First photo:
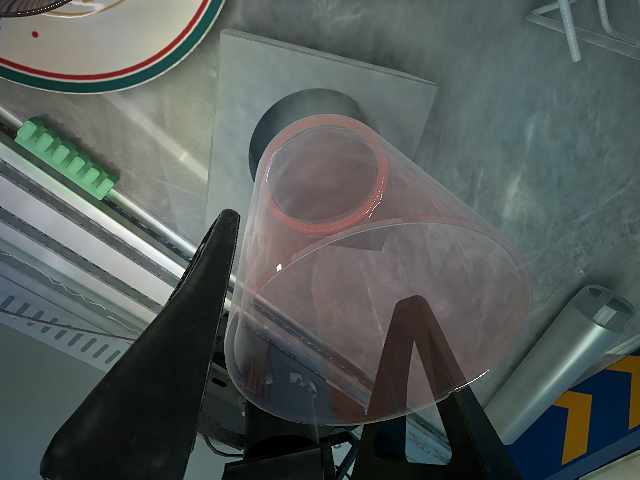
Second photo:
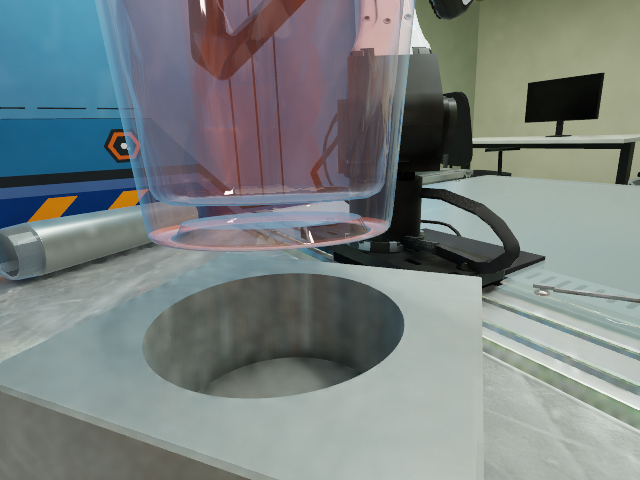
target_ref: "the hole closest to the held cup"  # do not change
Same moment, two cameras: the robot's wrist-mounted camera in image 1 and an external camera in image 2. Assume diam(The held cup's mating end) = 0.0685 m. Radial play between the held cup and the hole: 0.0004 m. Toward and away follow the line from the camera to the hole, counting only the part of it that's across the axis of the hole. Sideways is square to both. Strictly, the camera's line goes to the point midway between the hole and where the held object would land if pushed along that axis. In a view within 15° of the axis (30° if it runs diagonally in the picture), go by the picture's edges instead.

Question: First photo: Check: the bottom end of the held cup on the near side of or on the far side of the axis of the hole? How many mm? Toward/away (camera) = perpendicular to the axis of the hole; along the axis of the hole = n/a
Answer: 0.8 mm to the far side
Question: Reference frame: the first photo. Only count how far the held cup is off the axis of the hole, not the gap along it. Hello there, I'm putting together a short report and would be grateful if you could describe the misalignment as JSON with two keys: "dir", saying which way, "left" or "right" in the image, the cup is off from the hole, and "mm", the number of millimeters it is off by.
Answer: {"dir": "left", "mm": 0.7}
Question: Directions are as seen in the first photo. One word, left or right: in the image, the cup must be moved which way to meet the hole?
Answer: right
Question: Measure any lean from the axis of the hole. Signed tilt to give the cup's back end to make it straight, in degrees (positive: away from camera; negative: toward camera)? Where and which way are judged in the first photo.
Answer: -6.3°
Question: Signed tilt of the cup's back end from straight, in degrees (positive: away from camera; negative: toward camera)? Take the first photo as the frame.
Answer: +6.3°
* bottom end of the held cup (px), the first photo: [323, 179]
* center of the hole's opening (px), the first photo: [317, 160]
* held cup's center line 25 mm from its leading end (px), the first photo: [333, 207]
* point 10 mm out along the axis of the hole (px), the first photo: [319, 166]
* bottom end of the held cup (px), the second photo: [274, 231]
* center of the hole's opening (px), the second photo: [277, 316]
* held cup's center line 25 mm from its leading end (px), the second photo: [269, 134]
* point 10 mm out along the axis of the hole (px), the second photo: [275, 282]
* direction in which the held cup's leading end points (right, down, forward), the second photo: [0.03, 0.99, 0.15]
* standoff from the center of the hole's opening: 24.1 mm
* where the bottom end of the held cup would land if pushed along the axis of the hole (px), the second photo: [279, 314]
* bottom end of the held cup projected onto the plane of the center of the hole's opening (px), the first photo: [316, 162]
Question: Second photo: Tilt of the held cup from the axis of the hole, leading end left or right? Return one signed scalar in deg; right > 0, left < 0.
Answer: -1.0
